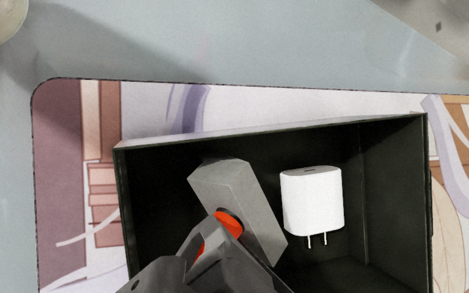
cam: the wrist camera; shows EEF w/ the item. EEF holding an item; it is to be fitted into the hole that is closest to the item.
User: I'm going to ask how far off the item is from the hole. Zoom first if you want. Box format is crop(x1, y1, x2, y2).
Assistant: crop(180, 170, 280, 270)
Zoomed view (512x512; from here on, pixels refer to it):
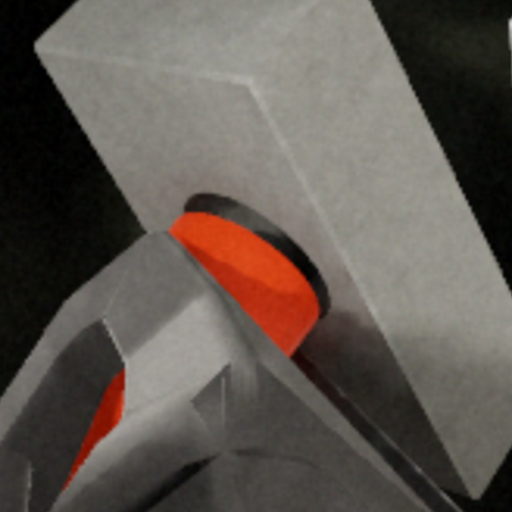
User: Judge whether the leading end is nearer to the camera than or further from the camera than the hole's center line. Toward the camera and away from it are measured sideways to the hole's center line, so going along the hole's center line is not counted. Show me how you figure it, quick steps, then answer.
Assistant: Leading end at [245, 270], hole at [255, 258]
Gap along the axis ≈ 0.7 mm
Pushed straight in, it lands at [248, 266]
Its miss has a component of 10.3 px further from the camera
Scale that way ≈ 3.81 px/mm
Offset = 10.3 / 3.81 = 2.7 mm
Answer: further
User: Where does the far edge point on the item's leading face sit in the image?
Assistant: [224, 296]
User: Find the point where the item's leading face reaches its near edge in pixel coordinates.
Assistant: [267, 242]
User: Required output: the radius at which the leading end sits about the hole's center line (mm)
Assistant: 2.7 mm
